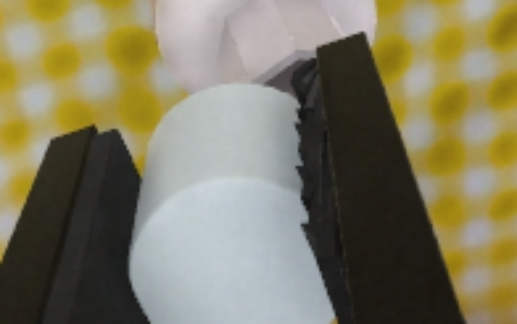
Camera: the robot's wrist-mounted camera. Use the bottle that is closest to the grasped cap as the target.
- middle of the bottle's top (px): [309, 111]
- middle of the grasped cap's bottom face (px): [240, 168]
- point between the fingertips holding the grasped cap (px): [241, 181]
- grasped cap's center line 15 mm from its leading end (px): [239, 226]
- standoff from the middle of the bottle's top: 10 mm
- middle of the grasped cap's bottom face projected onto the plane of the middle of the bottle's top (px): [229, 132]
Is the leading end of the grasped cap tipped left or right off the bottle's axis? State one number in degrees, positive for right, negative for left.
8
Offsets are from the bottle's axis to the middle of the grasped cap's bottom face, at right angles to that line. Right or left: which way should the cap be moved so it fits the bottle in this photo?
right
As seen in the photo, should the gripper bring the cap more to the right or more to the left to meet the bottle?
It should bring it more to the right.
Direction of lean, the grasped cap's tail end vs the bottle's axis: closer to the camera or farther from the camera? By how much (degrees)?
7 degrees closer
